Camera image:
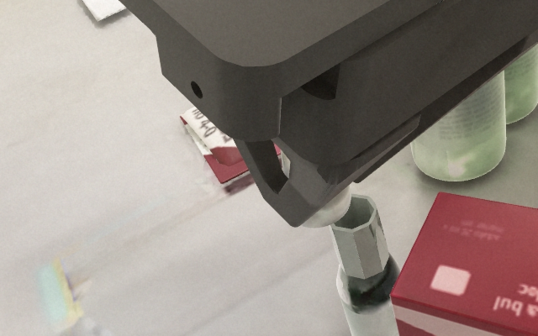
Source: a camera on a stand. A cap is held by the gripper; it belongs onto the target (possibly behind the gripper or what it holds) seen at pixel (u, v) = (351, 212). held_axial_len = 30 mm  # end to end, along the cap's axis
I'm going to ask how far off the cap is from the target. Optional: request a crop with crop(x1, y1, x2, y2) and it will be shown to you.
crop(270, 150, 420, 300)
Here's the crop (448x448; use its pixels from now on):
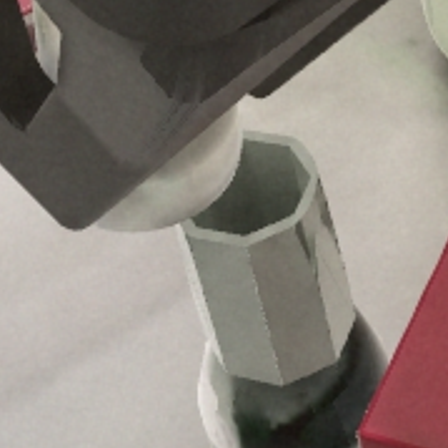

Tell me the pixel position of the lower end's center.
(142, 155)

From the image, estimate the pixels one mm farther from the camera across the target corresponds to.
6.6

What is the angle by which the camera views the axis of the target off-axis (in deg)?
45°

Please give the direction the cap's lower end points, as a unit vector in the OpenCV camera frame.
[0.14, 0.76, 0.64]

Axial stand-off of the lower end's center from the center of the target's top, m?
0.0141 m

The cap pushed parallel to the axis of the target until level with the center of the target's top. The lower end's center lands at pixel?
(171, 249)

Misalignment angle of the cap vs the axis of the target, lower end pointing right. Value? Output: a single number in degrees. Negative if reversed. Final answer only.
-7

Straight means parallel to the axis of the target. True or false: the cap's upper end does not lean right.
false

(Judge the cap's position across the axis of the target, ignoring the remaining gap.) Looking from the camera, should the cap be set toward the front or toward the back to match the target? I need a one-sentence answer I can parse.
It should be set toward the back.

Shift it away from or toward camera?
Away
